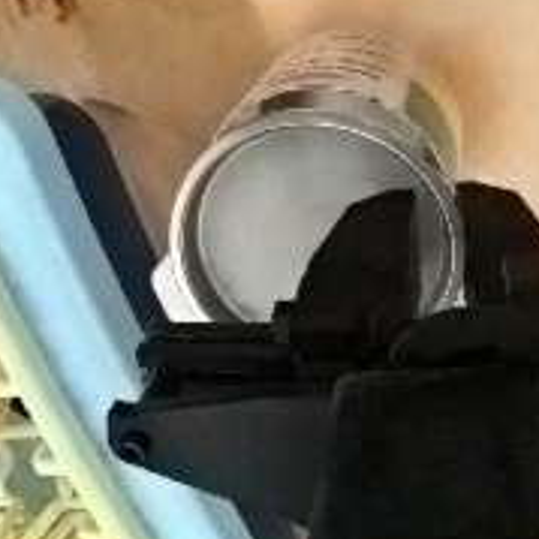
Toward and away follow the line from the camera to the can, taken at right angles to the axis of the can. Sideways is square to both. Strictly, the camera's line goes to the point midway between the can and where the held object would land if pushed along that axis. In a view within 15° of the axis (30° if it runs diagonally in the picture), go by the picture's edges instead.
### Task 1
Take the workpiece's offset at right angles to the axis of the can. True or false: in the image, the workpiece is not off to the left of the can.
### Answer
True
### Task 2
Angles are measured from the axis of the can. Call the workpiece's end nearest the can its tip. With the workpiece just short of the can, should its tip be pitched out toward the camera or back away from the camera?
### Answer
Out toward the camera
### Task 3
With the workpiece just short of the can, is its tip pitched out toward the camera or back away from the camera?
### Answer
Back away from the camera
